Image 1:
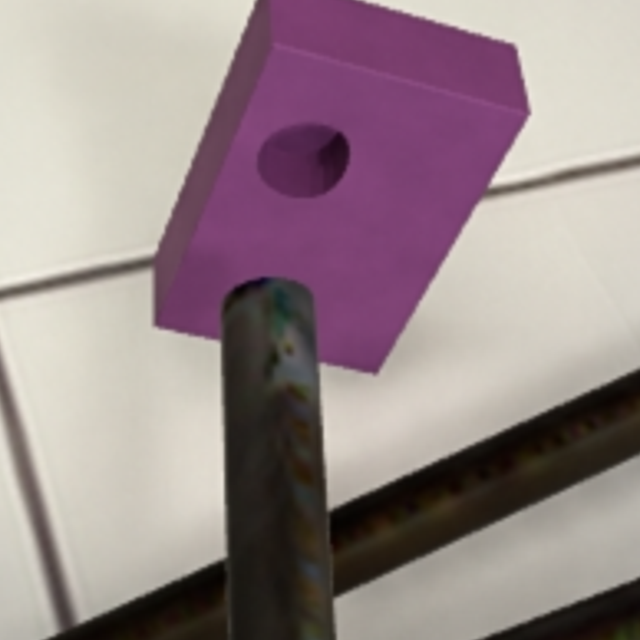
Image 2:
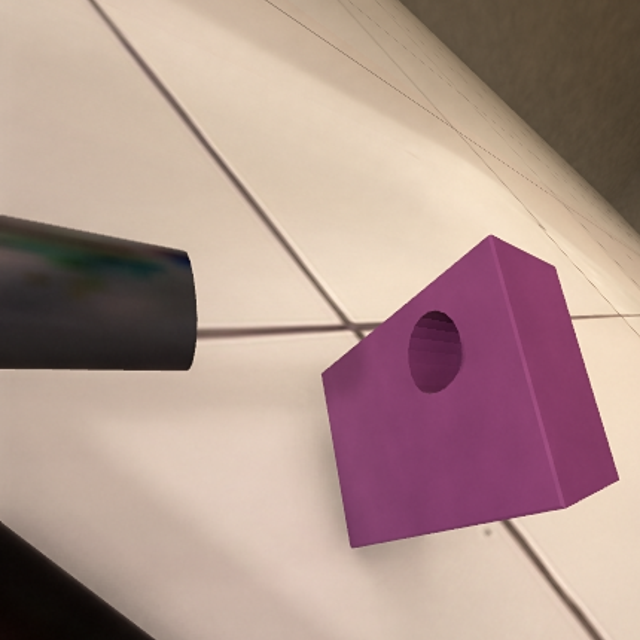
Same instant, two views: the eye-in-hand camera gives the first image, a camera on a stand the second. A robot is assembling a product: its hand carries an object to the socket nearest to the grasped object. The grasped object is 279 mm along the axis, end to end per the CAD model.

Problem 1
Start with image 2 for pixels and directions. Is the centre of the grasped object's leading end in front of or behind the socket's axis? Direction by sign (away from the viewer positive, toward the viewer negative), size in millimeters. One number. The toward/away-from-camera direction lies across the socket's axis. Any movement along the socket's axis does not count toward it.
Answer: +10
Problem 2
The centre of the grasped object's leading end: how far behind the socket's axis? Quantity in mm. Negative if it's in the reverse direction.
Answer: +10
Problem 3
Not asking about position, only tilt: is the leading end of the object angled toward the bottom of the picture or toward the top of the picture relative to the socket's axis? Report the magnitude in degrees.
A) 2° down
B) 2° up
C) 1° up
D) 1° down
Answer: B
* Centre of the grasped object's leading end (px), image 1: [269, 309]
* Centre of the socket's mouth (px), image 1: [305, 161]
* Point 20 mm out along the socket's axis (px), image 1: [311, 230]
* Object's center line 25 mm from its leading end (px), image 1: [274, 415]
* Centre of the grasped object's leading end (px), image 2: [186, 313]
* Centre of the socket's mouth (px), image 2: [433, 353]
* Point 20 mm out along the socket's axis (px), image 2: [331, 343]
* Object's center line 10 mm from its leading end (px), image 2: [68, 301]
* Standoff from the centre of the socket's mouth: 35 mm
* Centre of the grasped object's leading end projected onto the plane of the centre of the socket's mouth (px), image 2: [408, 340]
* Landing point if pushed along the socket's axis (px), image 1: [261, 182]
